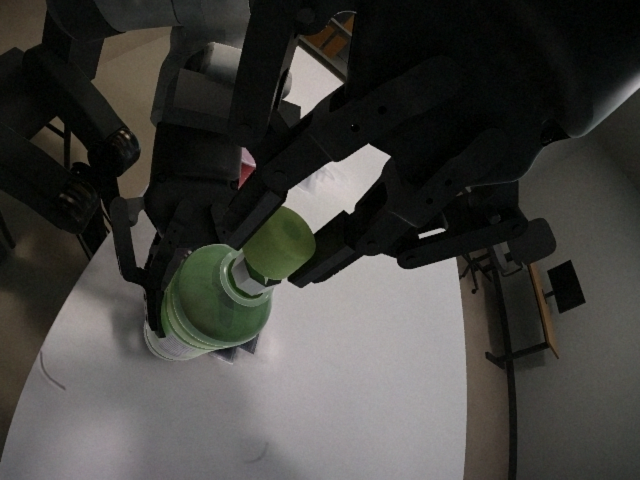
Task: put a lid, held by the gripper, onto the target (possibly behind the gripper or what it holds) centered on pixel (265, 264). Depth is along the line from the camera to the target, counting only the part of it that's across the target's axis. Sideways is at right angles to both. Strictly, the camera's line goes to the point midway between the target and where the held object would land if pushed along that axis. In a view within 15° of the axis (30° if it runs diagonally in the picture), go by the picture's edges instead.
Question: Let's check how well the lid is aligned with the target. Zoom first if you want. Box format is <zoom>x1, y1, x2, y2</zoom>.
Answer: <zoom>210, 210, 320, 320</zoom>
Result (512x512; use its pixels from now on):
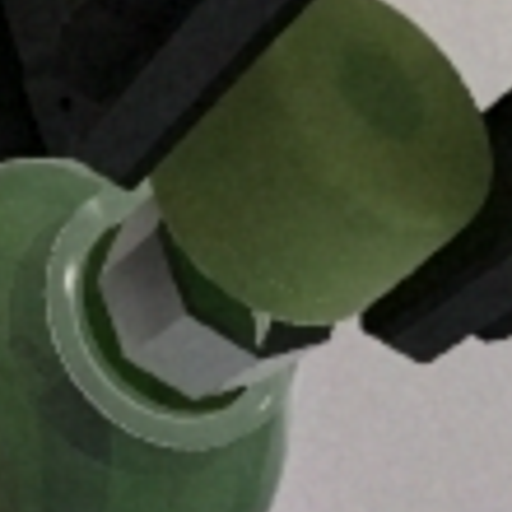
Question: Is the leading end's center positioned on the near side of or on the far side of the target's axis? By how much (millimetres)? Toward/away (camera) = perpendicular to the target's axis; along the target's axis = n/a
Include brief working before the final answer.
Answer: Leading end at (271, 195), target at (258, 251)
Gap along the axis ≈ 9.1 mm
Pushed straight on, it lands at (227, 229)
Its miss has a component of 11.2 px to the near side
Scale that way ≈ 7.52 px/mm
Offset = 11.2 / 7.52 = 1.5 mm
So: Near side, 1.5 mm
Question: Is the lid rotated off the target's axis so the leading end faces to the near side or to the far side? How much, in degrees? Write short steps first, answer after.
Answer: If it were straight, the lid would be seen about 40° from end-on
It's seen about 50° from end-on
Its rear end leans 50 - 40 = 10° to the far side, so its leading end points to the near side
So: Near side, 10 degrees
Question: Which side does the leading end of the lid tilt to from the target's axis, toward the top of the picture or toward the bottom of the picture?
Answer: Down
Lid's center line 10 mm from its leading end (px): (330, 140)
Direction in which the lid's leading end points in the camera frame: [-0.66, 0.54, 0.52]
